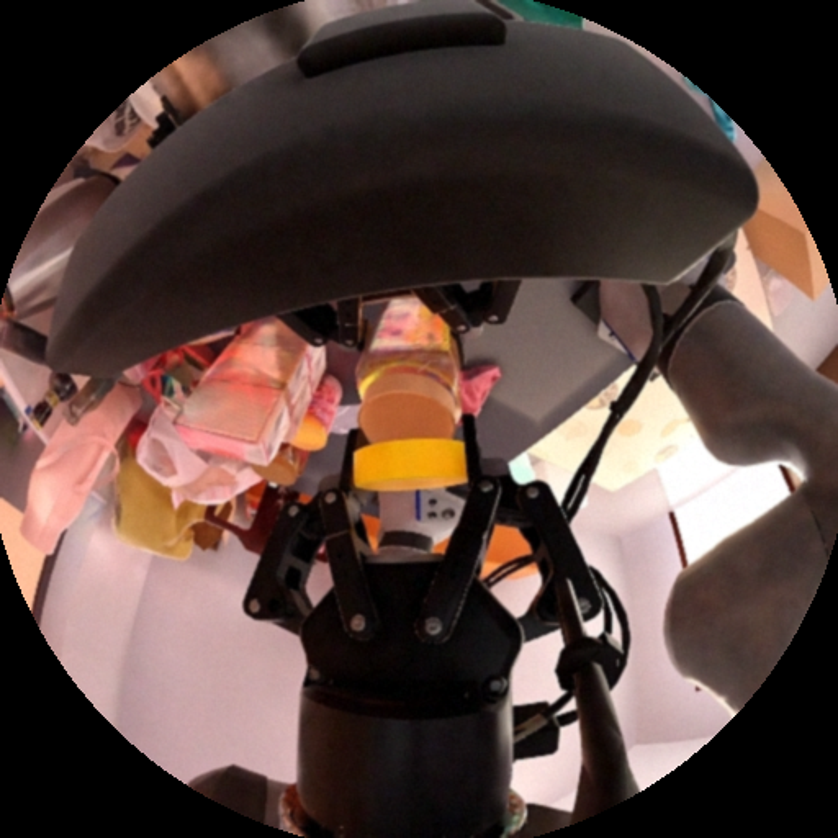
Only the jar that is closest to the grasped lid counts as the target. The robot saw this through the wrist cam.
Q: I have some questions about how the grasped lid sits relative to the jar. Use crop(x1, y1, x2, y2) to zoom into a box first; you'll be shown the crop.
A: crop(340, 330, 550, 540)
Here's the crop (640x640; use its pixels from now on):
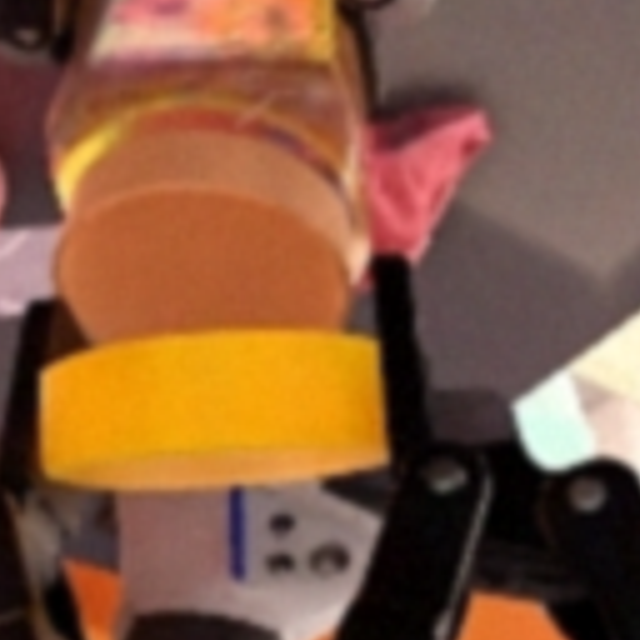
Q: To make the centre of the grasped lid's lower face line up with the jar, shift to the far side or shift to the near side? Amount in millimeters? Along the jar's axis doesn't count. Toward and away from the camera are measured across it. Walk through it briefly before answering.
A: Leading end at [219, 376], jar at [200, 295]
Gap along the axis ≈ 17.4 mm
Pushed straight on, it lands at [228, 295]
Its miss has a component of 3.2 px to the near side
Scale that way ≈ 3.63 px/mm
Offset = 3.2 / 3.63 = 0.9 mm
=> far side, 0.9 mm
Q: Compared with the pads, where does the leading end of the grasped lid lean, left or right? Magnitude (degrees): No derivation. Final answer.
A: 0°
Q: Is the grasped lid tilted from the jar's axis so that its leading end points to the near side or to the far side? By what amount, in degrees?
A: near side, 23°
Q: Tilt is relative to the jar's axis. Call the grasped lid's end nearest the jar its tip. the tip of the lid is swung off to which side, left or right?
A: left
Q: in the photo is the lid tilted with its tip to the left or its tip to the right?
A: left
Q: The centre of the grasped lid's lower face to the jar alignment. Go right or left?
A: left
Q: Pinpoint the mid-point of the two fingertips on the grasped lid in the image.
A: [222, 295]
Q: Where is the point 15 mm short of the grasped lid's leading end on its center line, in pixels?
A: [225, 466]
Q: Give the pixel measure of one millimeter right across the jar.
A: 5.6
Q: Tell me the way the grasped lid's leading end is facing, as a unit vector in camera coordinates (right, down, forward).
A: [-0.07, -0.95, 0.31]
